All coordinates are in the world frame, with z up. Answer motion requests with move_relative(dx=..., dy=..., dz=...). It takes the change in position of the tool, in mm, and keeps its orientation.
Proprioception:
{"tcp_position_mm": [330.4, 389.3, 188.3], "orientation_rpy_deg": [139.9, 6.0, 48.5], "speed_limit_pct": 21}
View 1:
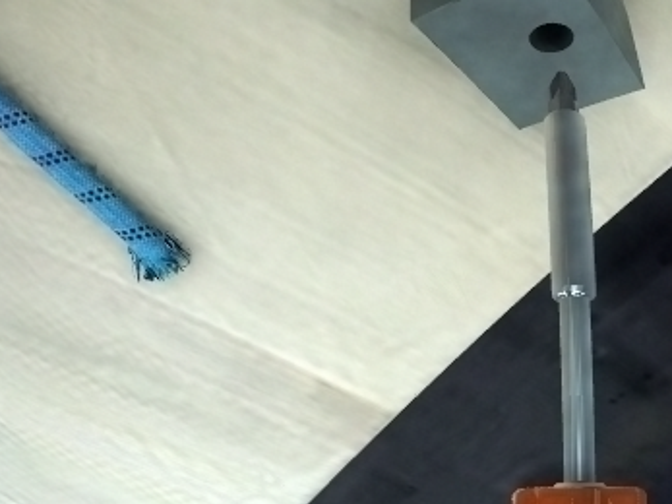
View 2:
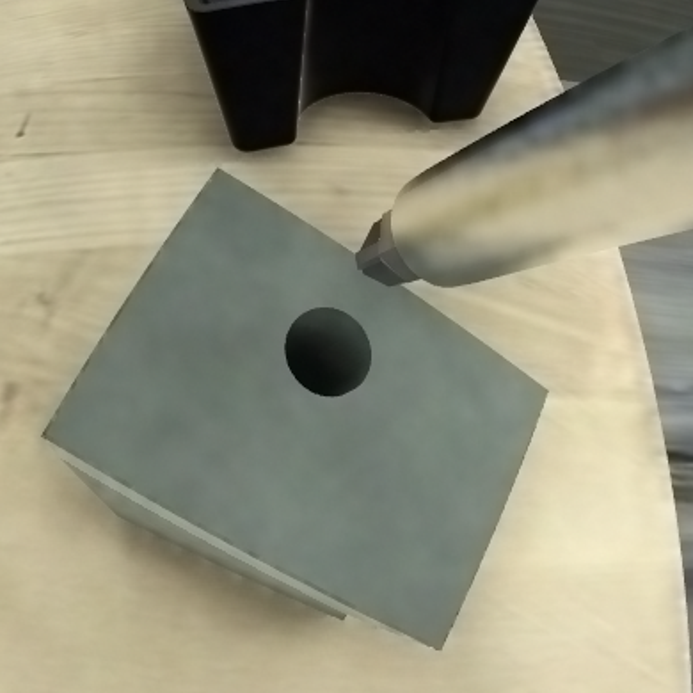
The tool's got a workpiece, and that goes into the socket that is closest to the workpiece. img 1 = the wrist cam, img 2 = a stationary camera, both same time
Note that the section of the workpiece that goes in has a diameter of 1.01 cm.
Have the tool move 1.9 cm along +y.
move_relative(dx=0.0, dy=19.0, dz=0.0)
